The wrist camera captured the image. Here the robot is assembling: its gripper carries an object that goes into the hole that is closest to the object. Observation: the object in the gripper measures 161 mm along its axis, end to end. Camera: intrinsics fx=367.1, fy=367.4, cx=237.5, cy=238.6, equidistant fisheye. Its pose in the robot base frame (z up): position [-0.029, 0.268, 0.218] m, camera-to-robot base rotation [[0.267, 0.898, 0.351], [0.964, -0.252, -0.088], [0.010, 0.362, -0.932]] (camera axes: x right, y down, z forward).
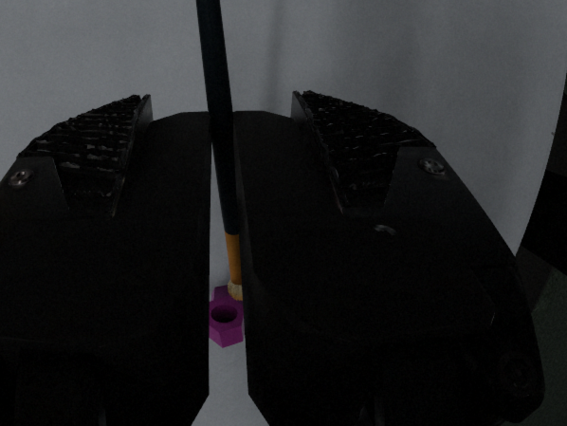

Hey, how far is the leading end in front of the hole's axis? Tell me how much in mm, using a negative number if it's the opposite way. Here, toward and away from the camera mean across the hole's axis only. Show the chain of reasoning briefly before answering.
Leading end at (241, 296), hole at (224, 313)
Gap along the axis ≈ 18.0 mm
Pushed straight in, it lands at (243, 315)
Its miss has a component of 3.9 px toward the viewer
Scale that way ≈ 1.61 px/mm
Offset = 3.9 / 1.61 = 2.4 mm
Final answer: 2.4

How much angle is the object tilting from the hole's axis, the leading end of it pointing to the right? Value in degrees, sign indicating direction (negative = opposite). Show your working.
Leading end at (241, 296)
50 mm back along its center line: (233, 230)
If it were straight, that would be at (234, 223)
The difference has a component of 1.7 px to the left
At about 2.63 px/mm, that's 1.7 / 2.63 = 0.6 mm
Its rear end leans asin(0.6 / 50) = 1° that way, so its leading end points to the right
Final answer: 1

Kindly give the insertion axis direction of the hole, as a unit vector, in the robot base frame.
[0.88, -0.17, -0.44]

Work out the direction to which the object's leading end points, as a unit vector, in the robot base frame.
[0.85, -0.16, -0.50]

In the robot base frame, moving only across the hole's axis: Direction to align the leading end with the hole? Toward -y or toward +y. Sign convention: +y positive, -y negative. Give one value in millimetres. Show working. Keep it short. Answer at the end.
Move to the right ≈ -10.0 mm, along [0.16, 0.98, -0.08]
Move away from the viewer ≈ 2.4 mm, along [-0.45, 0.00, -0.89]
y: -10.0 × 0.98 + 2.4 × 0.0 = -9.8 mm
Final answer: -9.8

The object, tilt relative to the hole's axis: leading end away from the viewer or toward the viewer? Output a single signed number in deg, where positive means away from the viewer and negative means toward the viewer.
4

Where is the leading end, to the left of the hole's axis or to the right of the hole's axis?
right

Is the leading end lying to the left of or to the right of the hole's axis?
right

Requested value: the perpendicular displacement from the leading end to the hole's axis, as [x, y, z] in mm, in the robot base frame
[-2.7, -9.8, -1.4]

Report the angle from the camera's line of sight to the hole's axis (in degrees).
31

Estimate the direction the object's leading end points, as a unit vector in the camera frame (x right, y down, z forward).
[0.07, 0.62, 0.78]

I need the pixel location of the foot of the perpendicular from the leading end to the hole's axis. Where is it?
(220, 294)
